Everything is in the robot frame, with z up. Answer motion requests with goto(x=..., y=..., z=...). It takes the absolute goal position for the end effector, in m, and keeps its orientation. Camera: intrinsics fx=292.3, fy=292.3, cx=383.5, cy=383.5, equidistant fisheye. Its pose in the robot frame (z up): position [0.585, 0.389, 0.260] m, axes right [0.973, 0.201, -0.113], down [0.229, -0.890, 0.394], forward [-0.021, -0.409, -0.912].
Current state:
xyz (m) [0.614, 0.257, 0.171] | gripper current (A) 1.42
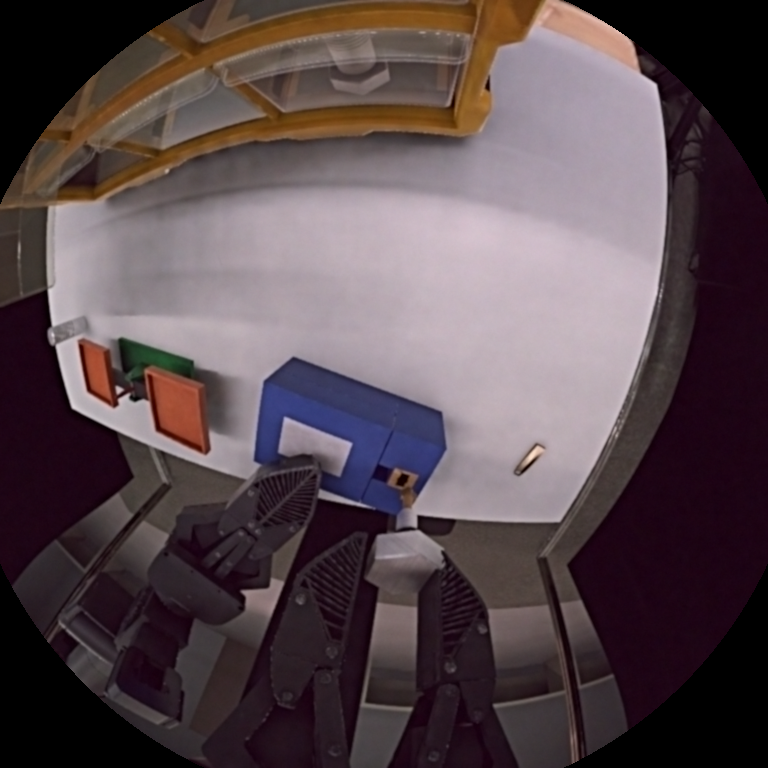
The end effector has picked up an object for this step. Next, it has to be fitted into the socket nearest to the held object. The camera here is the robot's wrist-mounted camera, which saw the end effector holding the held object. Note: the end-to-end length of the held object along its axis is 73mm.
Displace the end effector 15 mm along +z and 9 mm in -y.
goto(x=0.614, y=0.248, z=0.186)
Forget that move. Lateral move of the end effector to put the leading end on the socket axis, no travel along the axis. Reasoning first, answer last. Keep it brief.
Now at [0.614, 0.257, 0.171]
Move by [-0.004, -0.005, 0.000]
x: 0.614 - 0.004 = 0.610
y: 0.257 - 0.005 = 0.252
z: 0.171 + 0.000 = 0.171
So: goto(x=0.610, y=0.252, z=0.171)
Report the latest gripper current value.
1.42 A
